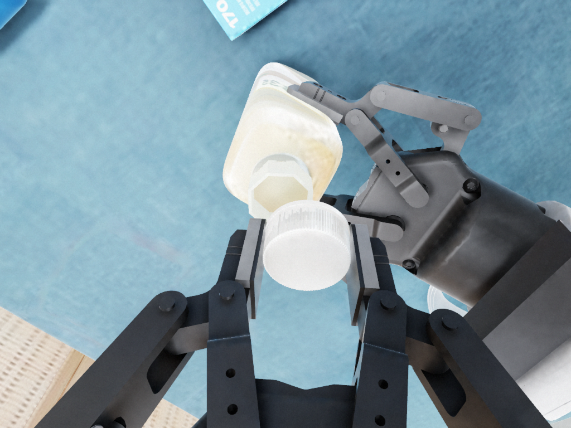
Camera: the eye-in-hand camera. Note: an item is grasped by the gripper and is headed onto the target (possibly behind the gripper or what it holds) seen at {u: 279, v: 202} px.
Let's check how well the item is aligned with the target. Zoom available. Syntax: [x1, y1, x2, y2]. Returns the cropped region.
[190, 110, 390, 310]
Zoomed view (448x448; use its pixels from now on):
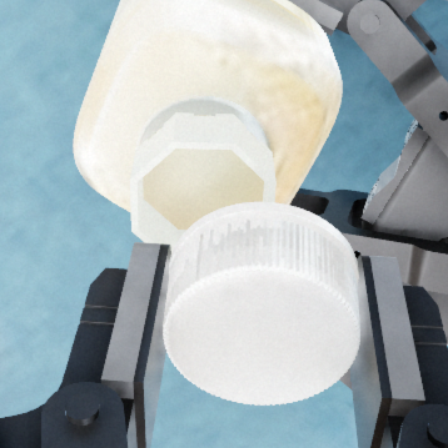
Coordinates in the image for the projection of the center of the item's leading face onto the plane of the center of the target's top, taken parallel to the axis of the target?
(260, 243)
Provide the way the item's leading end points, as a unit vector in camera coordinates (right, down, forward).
[0.07, -0.62, 0.78]
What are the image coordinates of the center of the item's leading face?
(262, 277)
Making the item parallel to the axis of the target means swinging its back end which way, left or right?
right
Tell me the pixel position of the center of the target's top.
(201, 208)
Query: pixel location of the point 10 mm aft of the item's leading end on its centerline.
(261, 312)
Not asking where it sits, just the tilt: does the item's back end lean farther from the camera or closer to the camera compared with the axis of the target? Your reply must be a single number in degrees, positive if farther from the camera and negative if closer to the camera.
7
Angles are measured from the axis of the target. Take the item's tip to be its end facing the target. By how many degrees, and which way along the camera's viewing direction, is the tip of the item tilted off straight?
7° toward the camera
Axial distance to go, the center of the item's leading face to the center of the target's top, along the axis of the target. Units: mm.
12.4 mm
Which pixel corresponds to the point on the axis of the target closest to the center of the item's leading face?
(200, 240)
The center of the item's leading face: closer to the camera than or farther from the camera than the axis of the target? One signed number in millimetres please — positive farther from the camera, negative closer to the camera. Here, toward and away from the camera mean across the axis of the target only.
8.7
